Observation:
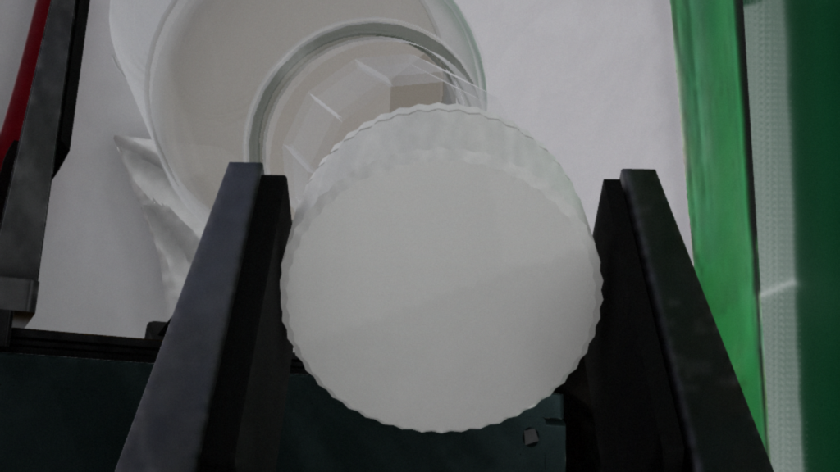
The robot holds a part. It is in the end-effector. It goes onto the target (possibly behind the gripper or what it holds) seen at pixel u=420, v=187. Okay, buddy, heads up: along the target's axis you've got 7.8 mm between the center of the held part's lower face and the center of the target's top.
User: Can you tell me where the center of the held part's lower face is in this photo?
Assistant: [438, 238]
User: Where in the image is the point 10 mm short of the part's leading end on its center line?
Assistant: [439, 272]
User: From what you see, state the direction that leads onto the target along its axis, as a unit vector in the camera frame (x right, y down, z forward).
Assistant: [-0.36, -0.34, 0.87]
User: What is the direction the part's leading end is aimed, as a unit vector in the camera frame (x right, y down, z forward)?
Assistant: [0.01, -0.42, 0.91]
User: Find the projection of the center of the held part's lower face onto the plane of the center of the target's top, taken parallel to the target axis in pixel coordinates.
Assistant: [418, 219]
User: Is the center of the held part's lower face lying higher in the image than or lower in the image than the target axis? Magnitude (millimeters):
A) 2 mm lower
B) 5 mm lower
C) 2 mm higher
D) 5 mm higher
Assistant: B
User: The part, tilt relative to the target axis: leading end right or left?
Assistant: right
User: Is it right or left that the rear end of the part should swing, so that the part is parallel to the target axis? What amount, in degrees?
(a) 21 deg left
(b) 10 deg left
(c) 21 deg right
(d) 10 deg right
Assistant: c
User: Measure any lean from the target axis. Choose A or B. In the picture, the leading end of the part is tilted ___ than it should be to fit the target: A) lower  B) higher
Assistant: B
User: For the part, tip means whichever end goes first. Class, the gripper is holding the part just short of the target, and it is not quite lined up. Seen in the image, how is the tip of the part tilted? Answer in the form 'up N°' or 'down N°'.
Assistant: up 4°
